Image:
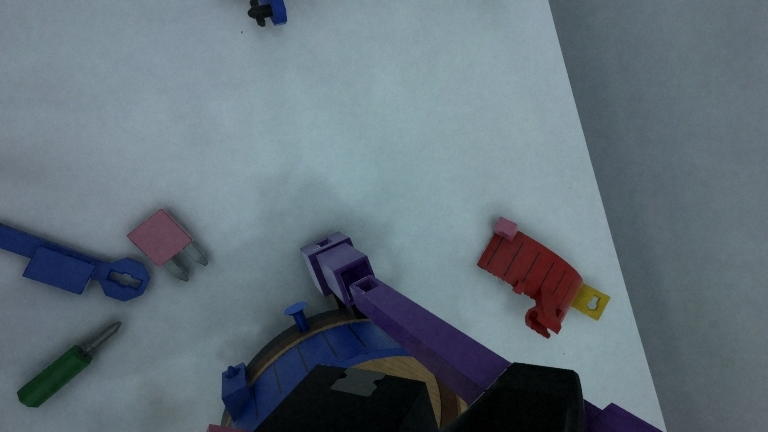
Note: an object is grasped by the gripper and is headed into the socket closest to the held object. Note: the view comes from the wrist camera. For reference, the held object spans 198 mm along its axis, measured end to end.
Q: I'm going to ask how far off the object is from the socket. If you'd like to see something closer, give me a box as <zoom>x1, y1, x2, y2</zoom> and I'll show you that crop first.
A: <zoom>320, 230, 420, 330</zoom>
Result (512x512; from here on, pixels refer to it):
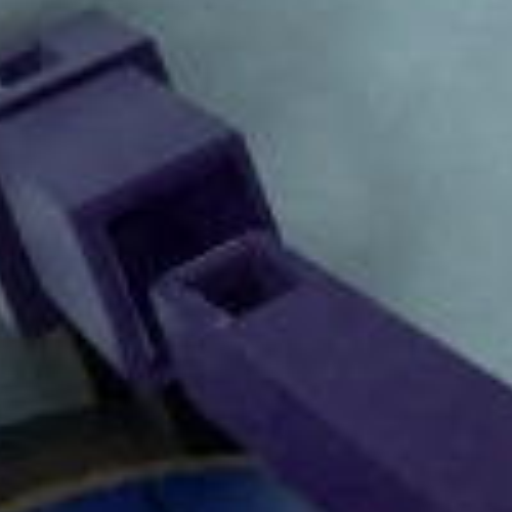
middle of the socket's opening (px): (191,262)
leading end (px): (206,299)
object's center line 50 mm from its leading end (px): (394,439)
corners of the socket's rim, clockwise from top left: (92,218), (231,155), (286,304), (151,370)
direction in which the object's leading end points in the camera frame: [-0.44, -0.13, 0.89]
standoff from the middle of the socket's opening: 10.9 mm
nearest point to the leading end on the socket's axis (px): (217,283)
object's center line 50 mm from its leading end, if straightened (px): (355,427)
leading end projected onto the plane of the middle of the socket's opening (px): (180,277)
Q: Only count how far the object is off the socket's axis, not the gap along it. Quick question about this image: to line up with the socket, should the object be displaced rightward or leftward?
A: It should be displaced rightward.
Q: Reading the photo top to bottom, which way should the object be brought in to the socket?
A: Toward the top
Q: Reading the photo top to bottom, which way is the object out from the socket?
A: Toward the bottom
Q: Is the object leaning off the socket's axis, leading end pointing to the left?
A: yes
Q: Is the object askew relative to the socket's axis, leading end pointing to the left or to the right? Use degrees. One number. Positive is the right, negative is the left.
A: -5
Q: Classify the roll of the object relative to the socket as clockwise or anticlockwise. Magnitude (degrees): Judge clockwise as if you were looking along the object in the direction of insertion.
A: 0°
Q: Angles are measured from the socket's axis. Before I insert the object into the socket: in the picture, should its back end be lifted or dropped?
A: Lifted
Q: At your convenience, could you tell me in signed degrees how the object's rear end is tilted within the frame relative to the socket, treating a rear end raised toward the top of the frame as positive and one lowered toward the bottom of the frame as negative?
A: -2°
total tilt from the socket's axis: 5°
